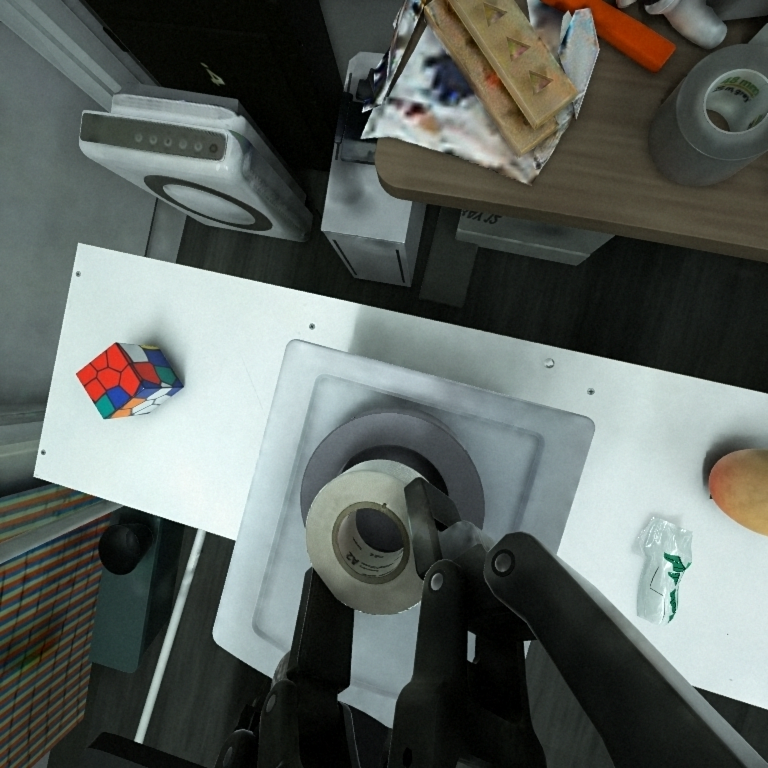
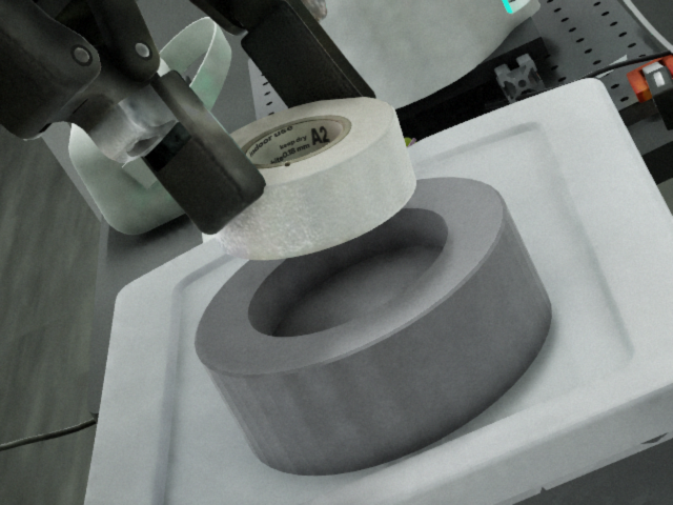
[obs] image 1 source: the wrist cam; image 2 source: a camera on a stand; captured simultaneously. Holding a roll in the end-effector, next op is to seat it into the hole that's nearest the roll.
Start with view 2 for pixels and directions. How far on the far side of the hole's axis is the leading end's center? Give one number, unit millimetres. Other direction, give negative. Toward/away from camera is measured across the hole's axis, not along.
1

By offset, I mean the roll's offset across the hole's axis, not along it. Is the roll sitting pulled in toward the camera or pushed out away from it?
Pushed out away from the camera, 1 mm.

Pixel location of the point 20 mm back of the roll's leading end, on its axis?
(293, 141)

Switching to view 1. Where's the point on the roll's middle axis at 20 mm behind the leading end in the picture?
(369, 542)

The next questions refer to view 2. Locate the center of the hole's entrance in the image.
(346, 270)

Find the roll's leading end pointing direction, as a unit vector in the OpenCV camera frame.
[0.29, 0.87, 0.39]

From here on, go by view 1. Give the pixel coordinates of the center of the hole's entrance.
(389, 504)

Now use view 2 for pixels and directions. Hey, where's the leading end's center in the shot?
(316, 210)

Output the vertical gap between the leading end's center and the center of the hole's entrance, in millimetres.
19 mm

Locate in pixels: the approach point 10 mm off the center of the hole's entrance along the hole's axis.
(330, 239)

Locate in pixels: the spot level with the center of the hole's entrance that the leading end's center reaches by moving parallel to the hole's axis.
(346, 268)

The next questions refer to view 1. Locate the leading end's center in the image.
(383, 522)

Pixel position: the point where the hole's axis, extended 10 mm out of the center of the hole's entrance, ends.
(386, 512)

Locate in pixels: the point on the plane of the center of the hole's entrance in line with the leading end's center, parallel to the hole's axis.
(388, 506)

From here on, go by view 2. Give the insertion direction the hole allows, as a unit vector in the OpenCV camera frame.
[0.42, 0.82, 0.39]
